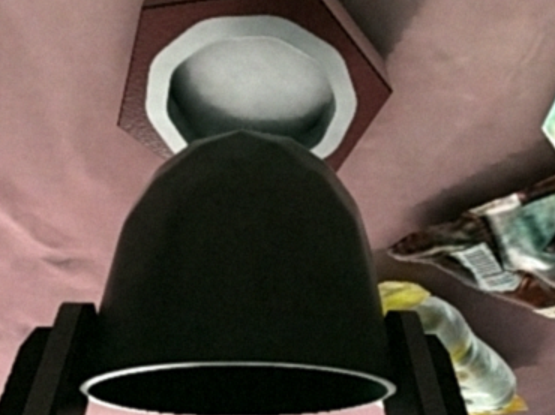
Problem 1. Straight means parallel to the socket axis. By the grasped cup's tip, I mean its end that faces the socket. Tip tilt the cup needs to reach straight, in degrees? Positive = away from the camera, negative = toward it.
+10°
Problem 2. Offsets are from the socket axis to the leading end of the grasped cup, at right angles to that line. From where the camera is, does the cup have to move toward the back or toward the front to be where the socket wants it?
front
